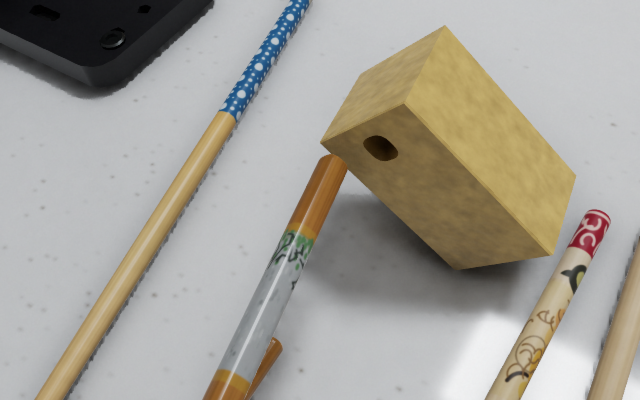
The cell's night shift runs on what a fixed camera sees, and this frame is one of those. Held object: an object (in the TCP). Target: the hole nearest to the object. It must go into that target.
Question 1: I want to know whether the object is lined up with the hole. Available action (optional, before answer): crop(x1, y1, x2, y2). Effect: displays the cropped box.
crop(280, 110, 430, 260)
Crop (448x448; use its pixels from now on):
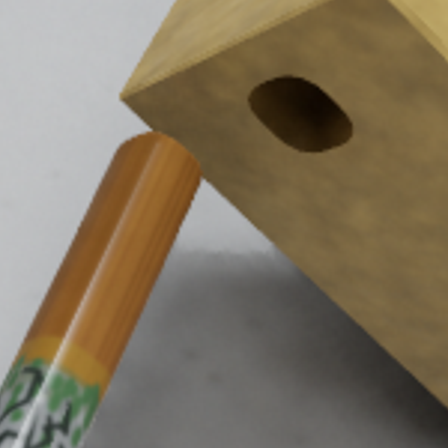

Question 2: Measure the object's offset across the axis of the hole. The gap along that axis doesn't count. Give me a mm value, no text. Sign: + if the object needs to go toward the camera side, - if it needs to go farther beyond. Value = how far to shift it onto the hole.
4.6

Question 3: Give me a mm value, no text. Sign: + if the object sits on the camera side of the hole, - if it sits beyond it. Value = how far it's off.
-4.6

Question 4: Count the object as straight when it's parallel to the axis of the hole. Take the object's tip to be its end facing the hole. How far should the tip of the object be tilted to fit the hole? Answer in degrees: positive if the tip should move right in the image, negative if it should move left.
+3.6°

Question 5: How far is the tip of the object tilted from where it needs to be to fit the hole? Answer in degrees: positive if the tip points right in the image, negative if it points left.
-3.6°

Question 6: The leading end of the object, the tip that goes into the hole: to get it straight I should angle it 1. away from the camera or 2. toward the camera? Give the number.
2

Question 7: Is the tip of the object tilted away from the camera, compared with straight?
Yes
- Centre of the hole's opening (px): (300,115)
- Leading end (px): (162,157)
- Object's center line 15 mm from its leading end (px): (94,302)
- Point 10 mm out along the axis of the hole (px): (251,208)
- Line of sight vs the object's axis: 53.8°
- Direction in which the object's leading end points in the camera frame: [0.36, -0.76, 0.54]
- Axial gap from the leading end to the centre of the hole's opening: 0.0067 m
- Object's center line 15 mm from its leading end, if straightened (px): (81,300)
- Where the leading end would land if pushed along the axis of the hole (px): (196,97)
